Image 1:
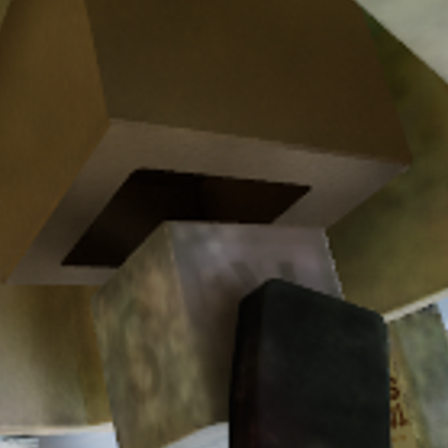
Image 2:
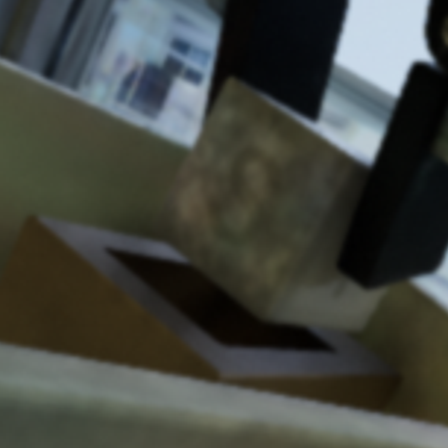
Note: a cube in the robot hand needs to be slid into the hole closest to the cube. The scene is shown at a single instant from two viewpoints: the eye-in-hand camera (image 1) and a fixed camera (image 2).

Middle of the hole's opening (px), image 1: (182,227)
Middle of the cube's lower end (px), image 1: (202,261)
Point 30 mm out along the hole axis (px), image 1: (222,401)
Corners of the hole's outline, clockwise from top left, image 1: (135,167), (315,186), (216,269), (58,266)
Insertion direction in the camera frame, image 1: [-0.22, -0.93, 0.30]
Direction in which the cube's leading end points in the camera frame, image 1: [-0.22, -0.94, 0.27]
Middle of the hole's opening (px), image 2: (228,303)
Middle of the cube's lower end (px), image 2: (261,286)
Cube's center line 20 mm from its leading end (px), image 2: (313,192)
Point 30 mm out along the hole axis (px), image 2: (302,156)
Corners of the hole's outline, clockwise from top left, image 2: (100,246), (233,271), (339,352), (221,346)
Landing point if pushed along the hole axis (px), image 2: (249,310)
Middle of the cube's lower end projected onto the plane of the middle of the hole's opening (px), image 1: (196,233)
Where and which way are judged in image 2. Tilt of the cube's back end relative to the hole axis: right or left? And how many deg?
2° right
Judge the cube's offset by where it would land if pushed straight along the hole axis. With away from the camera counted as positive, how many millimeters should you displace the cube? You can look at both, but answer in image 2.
-1.6 mm
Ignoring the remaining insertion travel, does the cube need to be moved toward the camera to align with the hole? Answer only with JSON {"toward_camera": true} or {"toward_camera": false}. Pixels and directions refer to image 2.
{"toward_camera": true}
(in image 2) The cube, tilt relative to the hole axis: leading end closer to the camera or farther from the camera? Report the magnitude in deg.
0°
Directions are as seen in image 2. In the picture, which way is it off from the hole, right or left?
right
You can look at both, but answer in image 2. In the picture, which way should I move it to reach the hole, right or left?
left
